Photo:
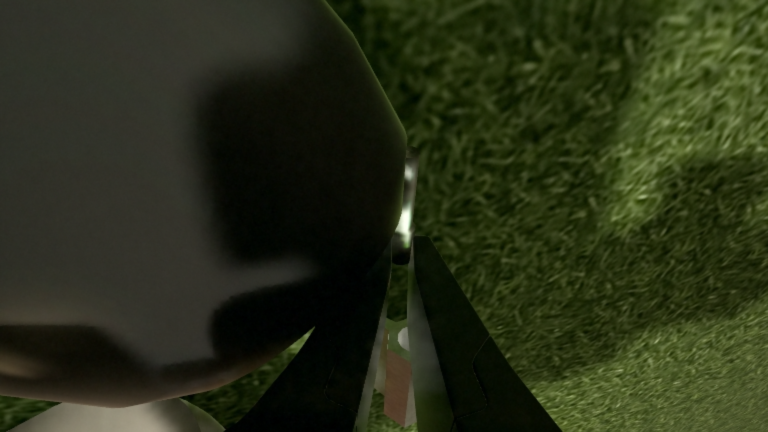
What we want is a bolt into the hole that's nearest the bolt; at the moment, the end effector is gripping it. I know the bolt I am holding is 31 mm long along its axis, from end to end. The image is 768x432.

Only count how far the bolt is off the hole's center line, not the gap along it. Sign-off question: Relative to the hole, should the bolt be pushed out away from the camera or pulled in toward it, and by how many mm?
In toward the camera, 3.0 mm
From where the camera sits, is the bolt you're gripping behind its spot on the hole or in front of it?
Behind
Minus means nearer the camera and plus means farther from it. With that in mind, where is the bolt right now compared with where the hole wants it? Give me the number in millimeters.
+3.0 mm
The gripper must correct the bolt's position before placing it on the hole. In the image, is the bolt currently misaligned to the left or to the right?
To the left
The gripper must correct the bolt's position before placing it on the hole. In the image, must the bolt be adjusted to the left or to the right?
To the right
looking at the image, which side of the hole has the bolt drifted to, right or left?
left
